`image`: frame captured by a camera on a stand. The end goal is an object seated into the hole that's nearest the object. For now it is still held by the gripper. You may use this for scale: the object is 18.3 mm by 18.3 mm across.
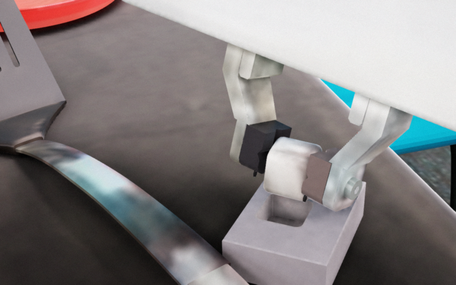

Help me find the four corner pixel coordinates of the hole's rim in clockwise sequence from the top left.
x=270, y=192, x=315, y=202, x=300, y=228, x=254, y=217
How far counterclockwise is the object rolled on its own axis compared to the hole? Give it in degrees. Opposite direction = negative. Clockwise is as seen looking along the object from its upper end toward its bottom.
4
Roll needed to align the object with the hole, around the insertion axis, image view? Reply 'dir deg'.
cw 4
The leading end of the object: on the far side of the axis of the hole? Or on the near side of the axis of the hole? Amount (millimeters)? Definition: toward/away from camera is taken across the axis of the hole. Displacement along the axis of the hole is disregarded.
1.4 mm to the near side
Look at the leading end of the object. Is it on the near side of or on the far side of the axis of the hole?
Near side
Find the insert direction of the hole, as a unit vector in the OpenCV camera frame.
[0.02, 0.87, 0.50]
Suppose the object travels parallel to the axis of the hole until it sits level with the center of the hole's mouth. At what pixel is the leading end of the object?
x=289, y=212
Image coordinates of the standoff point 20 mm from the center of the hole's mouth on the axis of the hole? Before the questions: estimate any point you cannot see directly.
x=286, y=166
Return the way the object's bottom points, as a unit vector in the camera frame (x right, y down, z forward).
[-0.09, 0.88, 0.46]
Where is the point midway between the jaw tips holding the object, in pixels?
x=289, y=182
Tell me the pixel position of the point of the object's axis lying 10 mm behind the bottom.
x=293, y=166
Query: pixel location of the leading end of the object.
x=289, y=189
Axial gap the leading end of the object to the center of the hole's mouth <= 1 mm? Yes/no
No
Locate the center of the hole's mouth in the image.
x=285, y=209
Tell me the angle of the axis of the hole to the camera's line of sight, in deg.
55
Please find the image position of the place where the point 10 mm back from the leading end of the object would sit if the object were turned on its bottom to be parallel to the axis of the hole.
x=290, y=167
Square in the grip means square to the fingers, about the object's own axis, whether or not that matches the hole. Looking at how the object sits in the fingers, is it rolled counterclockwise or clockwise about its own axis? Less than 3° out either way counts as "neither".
Counterclockwise
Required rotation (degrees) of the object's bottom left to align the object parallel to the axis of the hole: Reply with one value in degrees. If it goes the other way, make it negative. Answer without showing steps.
-6
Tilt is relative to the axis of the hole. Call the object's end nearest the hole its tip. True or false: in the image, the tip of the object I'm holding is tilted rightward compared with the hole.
False
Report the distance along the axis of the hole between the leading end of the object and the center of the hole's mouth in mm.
10.8 mm
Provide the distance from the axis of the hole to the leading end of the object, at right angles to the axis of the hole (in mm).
2.1
